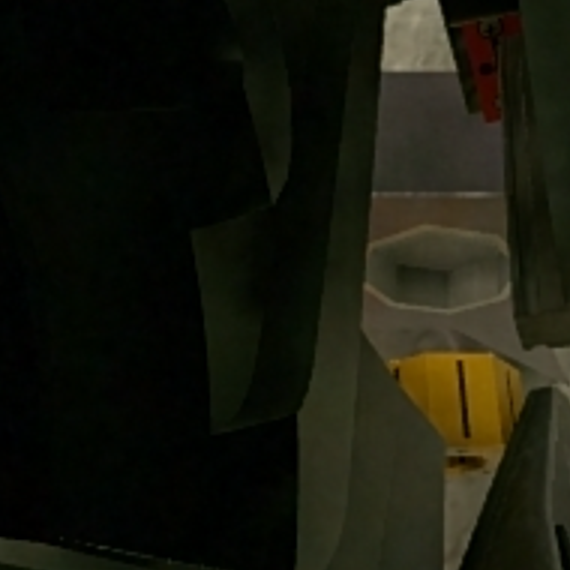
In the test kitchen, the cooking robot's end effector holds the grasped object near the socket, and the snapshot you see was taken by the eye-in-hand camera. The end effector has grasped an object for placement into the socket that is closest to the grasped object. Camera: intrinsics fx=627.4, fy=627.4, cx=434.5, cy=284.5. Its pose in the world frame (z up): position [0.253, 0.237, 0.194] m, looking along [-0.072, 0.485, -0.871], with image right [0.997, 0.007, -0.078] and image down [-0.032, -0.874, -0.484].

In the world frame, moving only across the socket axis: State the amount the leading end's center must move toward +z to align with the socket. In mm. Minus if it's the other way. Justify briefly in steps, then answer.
Move to the right ≈ 0.2 mm, along [1.00, 0.00, -0.08]
Move further from the camera ≈ 0.1 mm, along [-0.08, 0.00, -1.00]
z: 0.2 × -0.08 + 0.1 × -1.0 = -0.1 mm
Final answer: -0.1

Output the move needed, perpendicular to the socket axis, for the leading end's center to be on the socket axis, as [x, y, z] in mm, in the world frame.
[0.2, 0.0, -0.1]

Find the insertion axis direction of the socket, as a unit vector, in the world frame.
[0.00, 1.00, 0.00]

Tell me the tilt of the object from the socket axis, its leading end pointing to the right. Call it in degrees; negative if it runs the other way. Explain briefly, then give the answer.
Leading end at [437, 377]
10 mm back along its center line: [441, 426]
If it were straight, that would be at [437, 426]
The difference has a component of 4.2 px to the right
At about 5.18 px/mm, that's 4.2 / 5.18 = 0.8 mm
Its tail end leans asin(0.8 / 10) = 5° that way, so its leading end points to the left
Final answer: -5

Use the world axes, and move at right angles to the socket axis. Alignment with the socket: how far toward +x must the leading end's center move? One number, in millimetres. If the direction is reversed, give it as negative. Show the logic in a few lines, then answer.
Move to the right ≈ 0.2 mm, along [1.00, 0.00, -0.08]
Move further from the camera ≈ 0.1 mm, along [-0.08, 0.00, -1.00]
x: 0.2 × 1.0 + 0.1 × -0.08 = 0.2 mm
Final answer: 0.2

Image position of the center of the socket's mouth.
[439, 274]

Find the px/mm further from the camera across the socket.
2.3

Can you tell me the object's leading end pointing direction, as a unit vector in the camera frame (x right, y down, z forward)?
[-0.07, -0.89, 0.45]

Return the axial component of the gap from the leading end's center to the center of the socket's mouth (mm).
23.8

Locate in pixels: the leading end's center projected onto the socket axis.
[438, 377]

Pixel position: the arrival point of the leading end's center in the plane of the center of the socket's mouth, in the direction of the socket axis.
[438, 274]
